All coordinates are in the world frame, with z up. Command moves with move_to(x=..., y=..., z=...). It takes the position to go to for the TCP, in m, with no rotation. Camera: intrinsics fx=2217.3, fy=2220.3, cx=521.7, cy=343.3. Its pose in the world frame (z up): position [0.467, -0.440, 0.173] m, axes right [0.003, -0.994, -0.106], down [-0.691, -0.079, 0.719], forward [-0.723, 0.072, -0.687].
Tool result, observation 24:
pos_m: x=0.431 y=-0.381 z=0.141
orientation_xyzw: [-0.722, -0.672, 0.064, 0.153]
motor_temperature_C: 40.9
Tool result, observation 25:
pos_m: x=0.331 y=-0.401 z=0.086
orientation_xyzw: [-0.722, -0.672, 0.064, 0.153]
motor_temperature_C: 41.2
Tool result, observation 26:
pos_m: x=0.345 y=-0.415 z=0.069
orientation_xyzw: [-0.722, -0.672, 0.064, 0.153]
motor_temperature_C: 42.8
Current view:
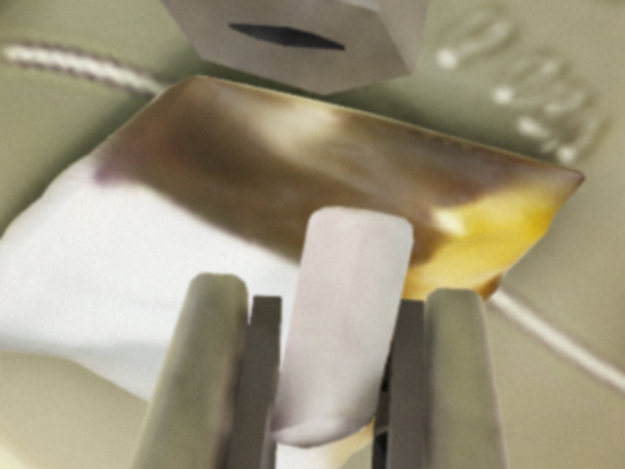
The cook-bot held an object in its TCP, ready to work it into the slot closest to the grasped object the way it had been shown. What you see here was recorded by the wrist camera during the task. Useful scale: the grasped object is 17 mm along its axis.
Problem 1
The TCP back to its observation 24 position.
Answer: move_to(x=0.431, y=-0.381, z=0.141)
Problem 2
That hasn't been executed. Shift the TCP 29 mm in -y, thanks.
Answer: move_to(x=0.345, y=-0.444, z=0.069)
